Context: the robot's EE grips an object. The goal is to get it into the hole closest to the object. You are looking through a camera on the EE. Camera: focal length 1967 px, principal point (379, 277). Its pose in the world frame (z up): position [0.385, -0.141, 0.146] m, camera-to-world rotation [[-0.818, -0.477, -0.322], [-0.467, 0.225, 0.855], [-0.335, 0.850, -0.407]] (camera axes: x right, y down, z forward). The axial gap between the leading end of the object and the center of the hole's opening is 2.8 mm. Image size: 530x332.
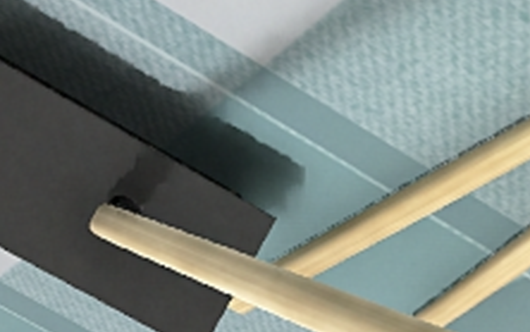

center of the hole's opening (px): (122, 216)
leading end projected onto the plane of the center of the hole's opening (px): (104, 220)
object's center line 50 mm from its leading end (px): (174, 249)
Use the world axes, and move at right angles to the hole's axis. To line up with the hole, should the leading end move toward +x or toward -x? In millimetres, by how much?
-x, 2 mm
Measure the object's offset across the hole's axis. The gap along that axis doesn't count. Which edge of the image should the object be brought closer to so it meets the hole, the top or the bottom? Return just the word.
top
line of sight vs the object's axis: 11 degrees
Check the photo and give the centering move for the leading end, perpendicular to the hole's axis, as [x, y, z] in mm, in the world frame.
[-2.2, -0.8, -1.8]
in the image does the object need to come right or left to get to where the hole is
right
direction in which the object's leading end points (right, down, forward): [-0.31, -0.10, 0.95]
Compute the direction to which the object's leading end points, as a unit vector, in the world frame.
[0.00, 0.93, -0.36]
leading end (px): (107, 222)
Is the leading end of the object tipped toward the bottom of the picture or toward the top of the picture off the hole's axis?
down
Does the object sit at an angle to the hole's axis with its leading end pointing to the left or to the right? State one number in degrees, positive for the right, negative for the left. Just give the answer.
-1
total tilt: 2 degrees
